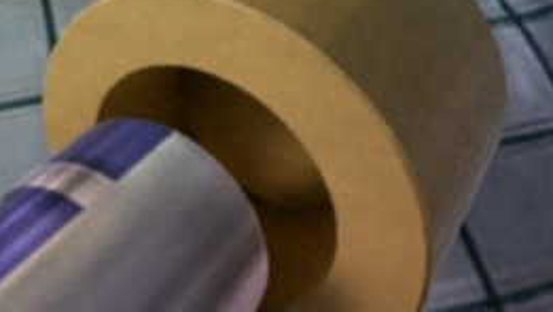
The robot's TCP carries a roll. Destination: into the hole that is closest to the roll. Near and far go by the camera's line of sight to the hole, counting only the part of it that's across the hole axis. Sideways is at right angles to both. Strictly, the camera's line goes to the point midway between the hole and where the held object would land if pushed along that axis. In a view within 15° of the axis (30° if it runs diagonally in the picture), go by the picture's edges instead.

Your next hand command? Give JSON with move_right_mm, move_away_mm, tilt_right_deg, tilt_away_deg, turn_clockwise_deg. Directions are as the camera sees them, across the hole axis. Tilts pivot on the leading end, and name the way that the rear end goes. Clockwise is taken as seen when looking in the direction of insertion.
{"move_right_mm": 1.2, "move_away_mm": -9.2, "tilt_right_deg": 1, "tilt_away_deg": -1, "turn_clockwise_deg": 0}
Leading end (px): (170, 212)
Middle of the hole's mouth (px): (203, 189)
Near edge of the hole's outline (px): (275, 113)
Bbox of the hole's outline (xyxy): [94, 65, 337, 307]
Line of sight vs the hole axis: 48°
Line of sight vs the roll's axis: 52°
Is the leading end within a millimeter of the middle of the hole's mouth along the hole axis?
Yes
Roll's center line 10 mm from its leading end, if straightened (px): (135, 249)
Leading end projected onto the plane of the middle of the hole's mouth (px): (171, 211)
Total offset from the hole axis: 9 mm
